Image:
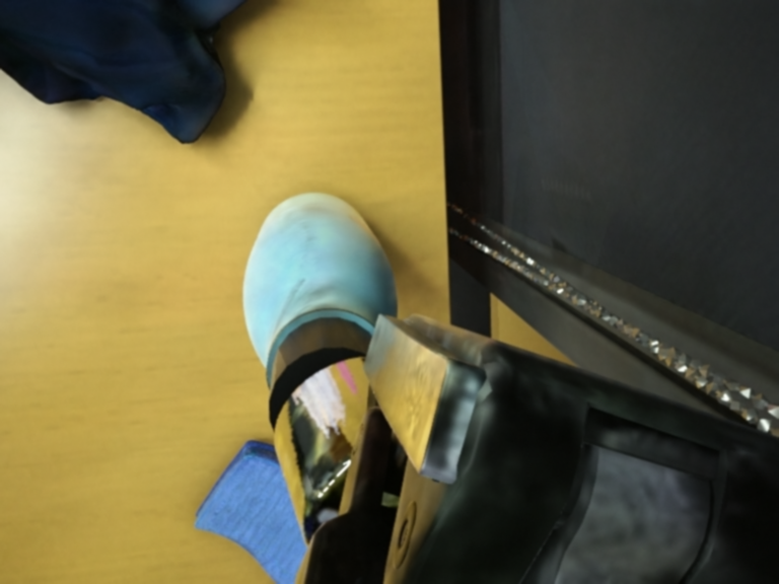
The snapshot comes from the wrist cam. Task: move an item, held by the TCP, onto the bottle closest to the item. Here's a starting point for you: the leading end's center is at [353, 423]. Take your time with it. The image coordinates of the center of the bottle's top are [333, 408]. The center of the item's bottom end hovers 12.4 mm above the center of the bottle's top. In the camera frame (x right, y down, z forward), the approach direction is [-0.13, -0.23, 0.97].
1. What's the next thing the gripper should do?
Tilt the item's tail end 11° left and 18° toward the camera, pivoting on its leading end. Shift the item 4.3 mm left and 0.7 mm away from the camera. Then slide it straight on.
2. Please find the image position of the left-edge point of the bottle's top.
[268, 419]
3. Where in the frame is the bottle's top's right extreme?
[398, 398]
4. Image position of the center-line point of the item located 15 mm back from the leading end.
[373, 465]
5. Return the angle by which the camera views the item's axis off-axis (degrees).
44
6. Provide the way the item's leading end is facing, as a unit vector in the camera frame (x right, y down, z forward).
[-0.35, -0.47, 0.81]
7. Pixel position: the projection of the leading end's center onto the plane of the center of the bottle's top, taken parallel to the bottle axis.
[349, 403]
